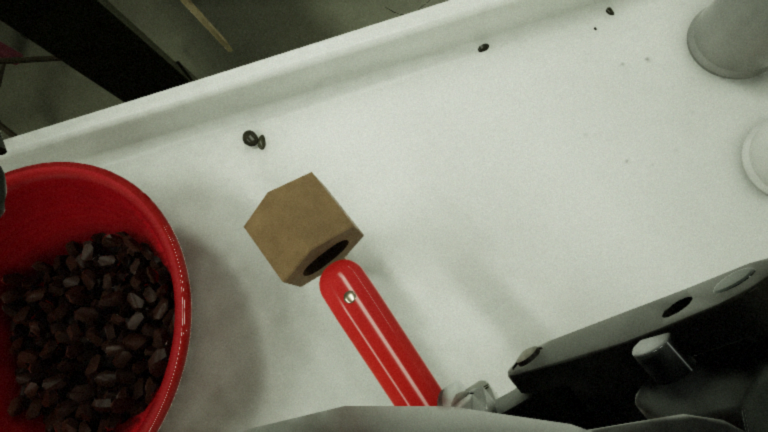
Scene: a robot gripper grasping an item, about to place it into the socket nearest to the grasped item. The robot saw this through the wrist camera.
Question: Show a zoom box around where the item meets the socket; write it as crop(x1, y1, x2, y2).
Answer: crop(260, 210, 470, 420)
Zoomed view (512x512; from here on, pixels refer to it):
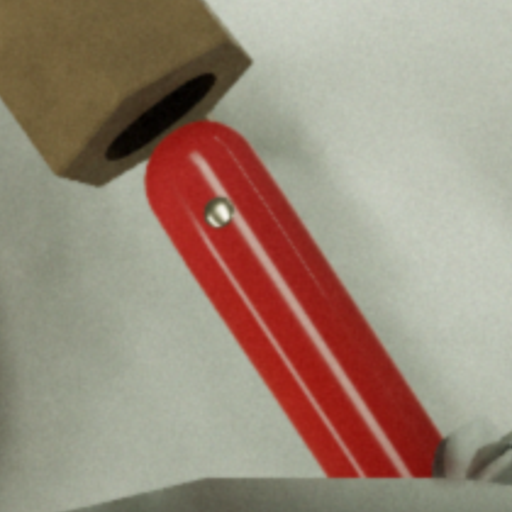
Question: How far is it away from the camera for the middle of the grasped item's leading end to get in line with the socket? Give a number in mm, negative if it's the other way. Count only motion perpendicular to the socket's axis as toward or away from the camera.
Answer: 1.7
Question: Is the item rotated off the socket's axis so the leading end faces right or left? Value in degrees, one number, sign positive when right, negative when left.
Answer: 3
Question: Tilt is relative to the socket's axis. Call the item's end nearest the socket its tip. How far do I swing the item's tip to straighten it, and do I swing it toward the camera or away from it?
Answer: 10°, toward the camera
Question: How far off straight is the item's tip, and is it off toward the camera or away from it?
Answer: 10°, away from the camera
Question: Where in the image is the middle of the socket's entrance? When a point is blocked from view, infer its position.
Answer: (161, 117)
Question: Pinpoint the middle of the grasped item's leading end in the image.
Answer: (174, 134)
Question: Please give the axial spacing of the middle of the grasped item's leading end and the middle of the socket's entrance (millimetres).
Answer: 4.0 mm
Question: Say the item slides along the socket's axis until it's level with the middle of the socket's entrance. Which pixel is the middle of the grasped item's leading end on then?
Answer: (159, 114)
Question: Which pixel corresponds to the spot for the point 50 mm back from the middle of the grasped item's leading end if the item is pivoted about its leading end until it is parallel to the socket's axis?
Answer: (380, 408)
